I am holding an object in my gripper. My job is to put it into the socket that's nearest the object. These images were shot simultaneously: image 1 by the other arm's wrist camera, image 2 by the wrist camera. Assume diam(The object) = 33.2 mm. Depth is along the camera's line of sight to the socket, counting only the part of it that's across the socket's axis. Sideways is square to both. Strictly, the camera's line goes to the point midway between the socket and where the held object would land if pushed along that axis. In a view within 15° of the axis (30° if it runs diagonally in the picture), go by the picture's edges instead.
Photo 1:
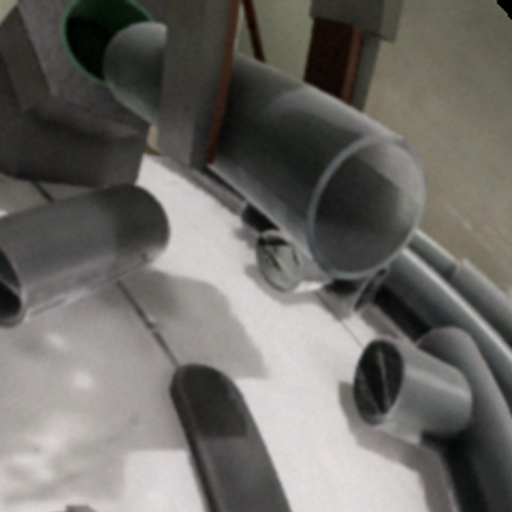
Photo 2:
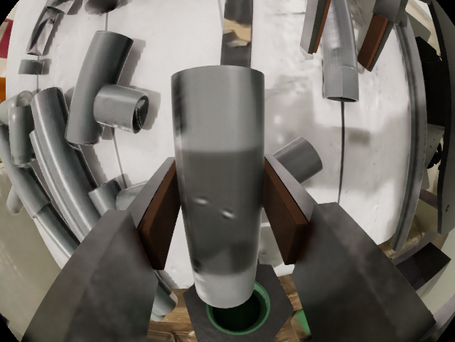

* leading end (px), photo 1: (150, 68)
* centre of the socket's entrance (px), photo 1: (114, 39)
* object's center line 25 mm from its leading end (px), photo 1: (187, 87)
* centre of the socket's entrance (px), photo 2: (238, 305)
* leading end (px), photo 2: (224, 284)
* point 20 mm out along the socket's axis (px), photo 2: (240, 301)
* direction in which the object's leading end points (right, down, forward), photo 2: [0.02, 0.95, 0.31]
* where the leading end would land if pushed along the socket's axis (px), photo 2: (225, 288)
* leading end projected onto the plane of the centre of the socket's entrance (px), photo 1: (135, 73)
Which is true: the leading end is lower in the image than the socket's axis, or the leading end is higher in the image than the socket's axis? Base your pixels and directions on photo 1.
lower
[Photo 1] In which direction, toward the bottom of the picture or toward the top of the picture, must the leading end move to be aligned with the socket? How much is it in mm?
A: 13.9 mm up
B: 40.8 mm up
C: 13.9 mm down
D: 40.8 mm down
A
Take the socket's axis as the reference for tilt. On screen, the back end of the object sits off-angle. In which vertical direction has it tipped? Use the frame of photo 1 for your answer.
Down
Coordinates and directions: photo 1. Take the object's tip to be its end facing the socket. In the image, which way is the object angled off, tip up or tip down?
Tip up
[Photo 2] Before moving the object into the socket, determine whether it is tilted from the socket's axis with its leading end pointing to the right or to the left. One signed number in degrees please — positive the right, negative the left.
+0.7
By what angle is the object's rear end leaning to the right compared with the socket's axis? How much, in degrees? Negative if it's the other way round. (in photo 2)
-0.7
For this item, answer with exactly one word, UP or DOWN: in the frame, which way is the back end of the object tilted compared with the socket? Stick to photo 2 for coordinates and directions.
UP
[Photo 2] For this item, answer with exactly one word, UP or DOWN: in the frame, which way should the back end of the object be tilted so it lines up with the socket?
DOWN
